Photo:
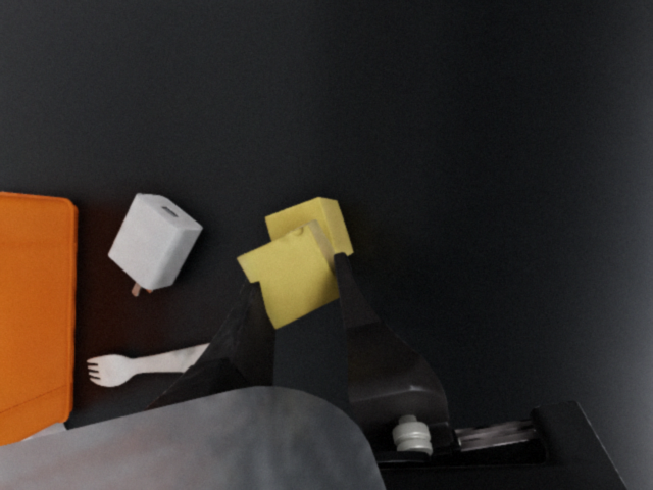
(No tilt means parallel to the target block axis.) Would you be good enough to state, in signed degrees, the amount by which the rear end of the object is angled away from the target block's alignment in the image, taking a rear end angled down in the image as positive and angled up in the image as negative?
+6.1°

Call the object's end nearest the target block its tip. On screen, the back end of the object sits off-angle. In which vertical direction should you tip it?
Up

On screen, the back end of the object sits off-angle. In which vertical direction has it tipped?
Down

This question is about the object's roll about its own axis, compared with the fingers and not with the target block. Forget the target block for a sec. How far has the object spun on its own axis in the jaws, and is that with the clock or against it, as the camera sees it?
13.9 degrees against the clock

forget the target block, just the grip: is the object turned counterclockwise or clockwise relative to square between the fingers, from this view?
counterclockwise

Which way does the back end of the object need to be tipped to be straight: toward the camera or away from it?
The back end needs to be tipped away from the camera.

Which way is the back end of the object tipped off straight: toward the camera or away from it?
The back end is tipped toward the camera.

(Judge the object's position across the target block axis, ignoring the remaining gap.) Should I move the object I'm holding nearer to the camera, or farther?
I should move it farther.

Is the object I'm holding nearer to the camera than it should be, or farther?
It's nearer than it should be.

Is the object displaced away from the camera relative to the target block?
No

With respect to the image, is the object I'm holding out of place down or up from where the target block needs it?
down

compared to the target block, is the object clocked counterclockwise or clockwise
counterclockwise

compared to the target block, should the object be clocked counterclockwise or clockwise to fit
clockwise
